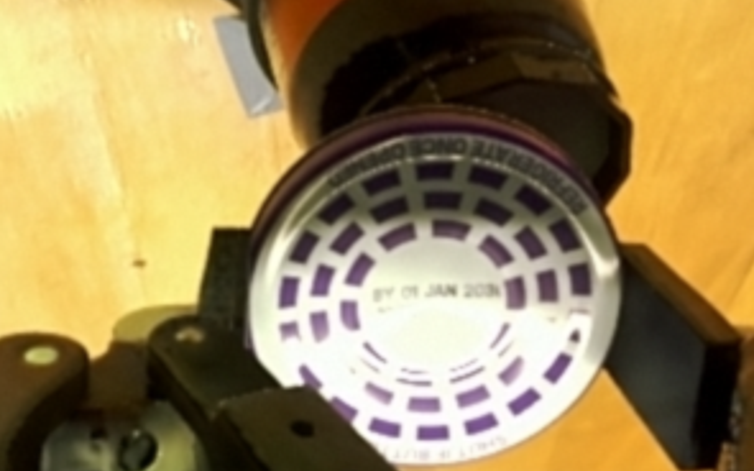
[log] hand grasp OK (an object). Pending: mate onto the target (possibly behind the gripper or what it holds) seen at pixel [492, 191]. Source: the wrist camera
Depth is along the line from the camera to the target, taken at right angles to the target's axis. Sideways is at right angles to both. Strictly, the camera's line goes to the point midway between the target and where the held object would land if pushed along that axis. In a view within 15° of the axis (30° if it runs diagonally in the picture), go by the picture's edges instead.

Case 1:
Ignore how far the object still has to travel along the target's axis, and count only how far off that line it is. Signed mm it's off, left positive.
18.4 mm
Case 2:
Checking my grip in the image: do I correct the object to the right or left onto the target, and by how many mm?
Right, 18.4 mm
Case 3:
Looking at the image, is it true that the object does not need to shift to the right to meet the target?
No
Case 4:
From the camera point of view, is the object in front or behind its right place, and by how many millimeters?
In front, 12.7 mm
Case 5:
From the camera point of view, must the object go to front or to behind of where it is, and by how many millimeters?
To behind, 12.7 mm
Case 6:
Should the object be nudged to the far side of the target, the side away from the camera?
Yes
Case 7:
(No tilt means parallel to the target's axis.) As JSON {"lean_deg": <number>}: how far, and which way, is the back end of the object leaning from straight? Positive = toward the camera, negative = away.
{"lean_deg": 27}
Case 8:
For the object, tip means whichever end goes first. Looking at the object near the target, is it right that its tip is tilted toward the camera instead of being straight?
No
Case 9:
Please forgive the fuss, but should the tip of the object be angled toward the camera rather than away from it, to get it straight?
Yes
